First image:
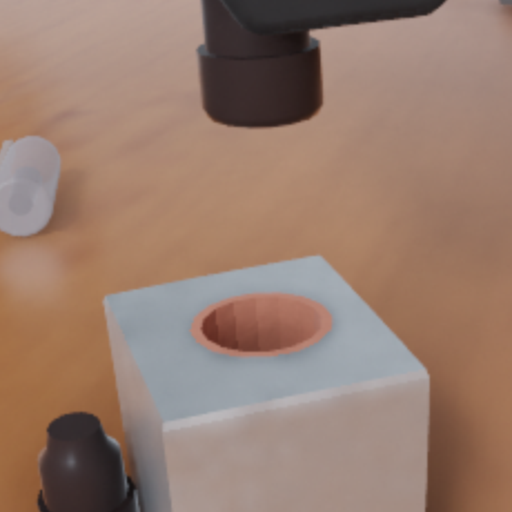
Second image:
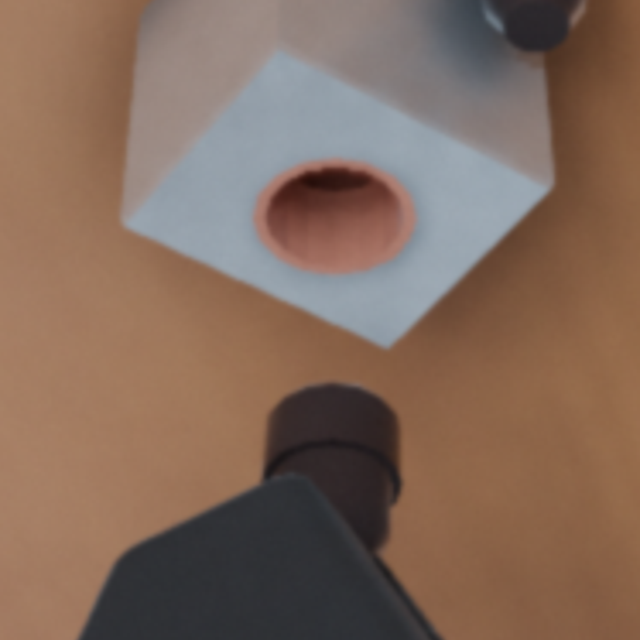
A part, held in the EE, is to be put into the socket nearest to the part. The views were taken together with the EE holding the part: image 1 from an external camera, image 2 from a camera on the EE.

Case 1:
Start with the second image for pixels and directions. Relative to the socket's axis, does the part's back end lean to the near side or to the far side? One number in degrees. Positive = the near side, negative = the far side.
-1

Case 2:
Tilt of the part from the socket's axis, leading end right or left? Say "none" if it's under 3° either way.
none

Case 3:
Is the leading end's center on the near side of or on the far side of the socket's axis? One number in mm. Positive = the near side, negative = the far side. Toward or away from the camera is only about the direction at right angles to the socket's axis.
-3

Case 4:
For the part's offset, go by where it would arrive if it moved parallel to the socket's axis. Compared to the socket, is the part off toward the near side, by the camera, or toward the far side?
Toward the far side, 3 mm.
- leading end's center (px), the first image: [264, 117]
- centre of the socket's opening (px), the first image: [261, 323]
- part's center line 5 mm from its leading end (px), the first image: [258, 53]
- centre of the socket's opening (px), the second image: [334, 217]
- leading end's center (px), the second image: [333, 418]
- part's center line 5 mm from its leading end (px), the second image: [331, 477]
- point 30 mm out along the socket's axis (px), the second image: [332, 557]
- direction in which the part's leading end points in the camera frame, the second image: [-0.02, -0.69, 0.73]
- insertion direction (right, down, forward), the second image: [-0.03, -0.68, 0.74]
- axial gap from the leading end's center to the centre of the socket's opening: 16 mm
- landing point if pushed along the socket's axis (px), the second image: [334, 243]
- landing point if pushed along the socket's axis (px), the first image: [281, 311]

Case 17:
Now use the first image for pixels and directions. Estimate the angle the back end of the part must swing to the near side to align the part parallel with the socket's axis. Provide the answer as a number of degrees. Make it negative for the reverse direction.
0
